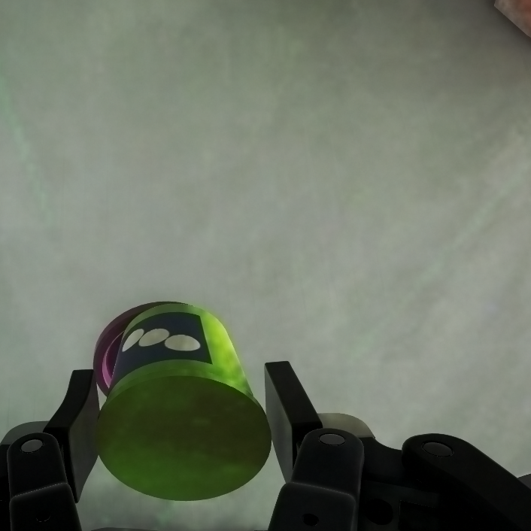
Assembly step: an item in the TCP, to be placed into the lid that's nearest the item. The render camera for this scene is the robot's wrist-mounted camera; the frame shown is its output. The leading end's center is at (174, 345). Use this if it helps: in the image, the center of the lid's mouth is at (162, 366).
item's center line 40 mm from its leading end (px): (175, 427)
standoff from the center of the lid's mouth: 2.3 mm
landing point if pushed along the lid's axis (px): (174, 341)
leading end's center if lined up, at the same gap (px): (162, 370)
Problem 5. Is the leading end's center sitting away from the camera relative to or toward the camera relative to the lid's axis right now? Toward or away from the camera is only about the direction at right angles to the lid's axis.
toward
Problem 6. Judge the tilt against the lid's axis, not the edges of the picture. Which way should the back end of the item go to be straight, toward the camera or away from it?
Away from the camera, by 2°.
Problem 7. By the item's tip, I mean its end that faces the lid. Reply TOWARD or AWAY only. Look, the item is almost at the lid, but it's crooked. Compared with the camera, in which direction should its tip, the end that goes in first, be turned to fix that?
TOWARD
